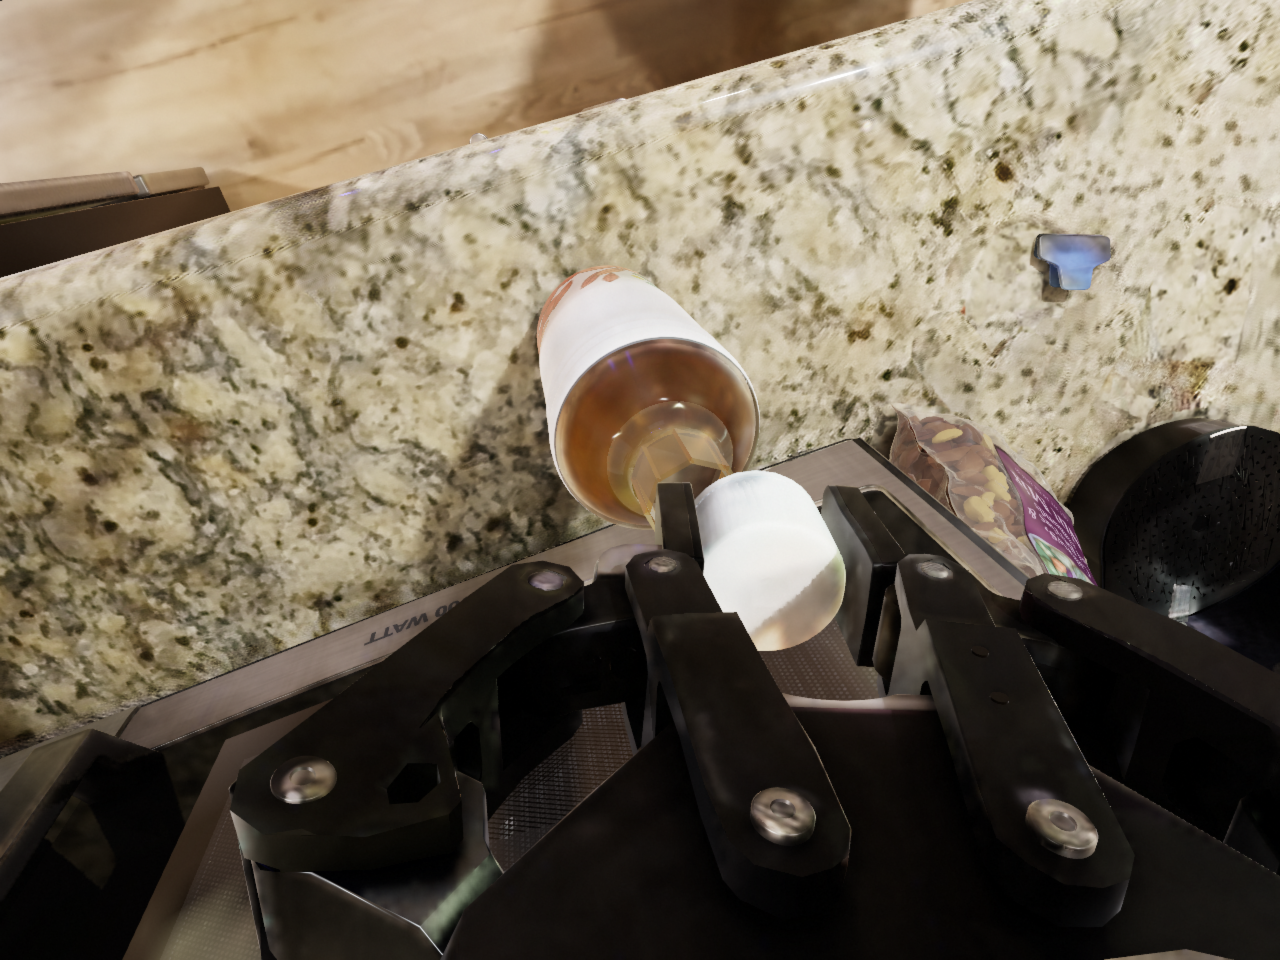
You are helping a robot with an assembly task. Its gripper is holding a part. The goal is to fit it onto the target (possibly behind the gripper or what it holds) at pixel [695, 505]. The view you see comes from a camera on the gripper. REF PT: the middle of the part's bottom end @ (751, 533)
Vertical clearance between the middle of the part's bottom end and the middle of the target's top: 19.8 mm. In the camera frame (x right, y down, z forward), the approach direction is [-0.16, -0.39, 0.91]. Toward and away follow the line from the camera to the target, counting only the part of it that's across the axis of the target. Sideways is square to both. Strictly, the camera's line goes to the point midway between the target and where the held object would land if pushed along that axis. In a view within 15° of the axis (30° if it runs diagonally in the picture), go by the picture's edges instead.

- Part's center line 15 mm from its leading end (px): (761, 569)
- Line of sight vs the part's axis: 30 deg
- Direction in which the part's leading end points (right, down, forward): [0.00, -0.43, 0.90]
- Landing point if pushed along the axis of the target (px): (727, 495)
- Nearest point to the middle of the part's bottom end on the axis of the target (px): (715, 543)
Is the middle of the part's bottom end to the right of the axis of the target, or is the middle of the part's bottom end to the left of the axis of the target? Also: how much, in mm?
7.9 mm right
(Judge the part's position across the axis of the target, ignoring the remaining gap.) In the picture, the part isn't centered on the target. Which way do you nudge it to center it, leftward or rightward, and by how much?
Leftward, 7.9 mm
